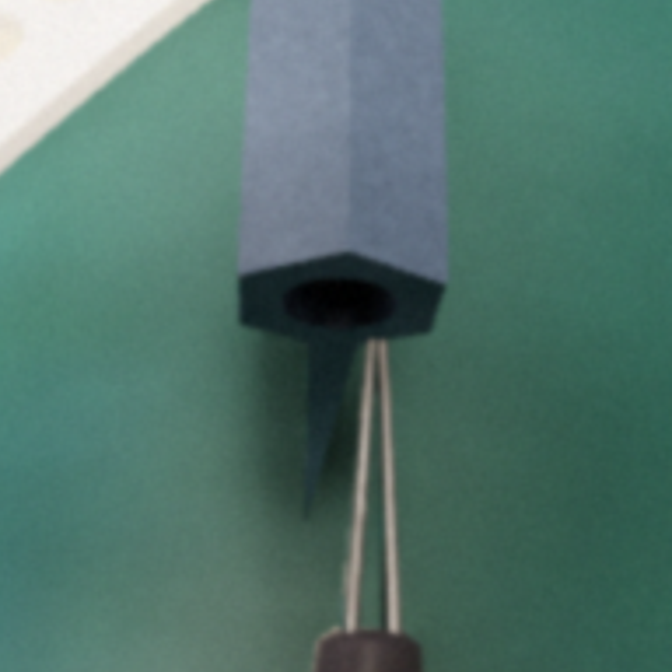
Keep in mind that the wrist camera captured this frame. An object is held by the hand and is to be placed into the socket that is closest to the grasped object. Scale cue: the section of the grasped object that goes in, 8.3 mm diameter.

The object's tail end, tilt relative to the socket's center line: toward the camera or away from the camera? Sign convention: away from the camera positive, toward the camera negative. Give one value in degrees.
+14
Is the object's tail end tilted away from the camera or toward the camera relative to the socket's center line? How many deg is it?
away, 14 degrees
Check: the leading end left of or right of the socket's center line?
right
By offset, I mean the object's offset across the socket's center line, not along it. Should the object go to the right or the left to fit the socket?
It should go to the left.
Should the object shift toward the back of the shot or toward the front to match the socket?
Toward the back
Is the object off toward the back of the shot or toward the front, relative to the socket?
Toward the front
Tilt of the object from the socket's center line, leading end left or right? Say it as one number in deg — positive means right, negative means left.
+1
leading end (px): (377, 339)
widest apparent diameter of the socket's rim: 117 px
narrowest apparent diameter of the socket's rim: 50 px
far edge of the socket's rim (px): (339, 328)
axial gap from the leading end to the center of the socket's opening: 5.5 mm
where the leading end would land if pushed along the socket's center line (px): (377, 275)
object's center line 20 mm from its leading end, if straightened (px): (374, 596)
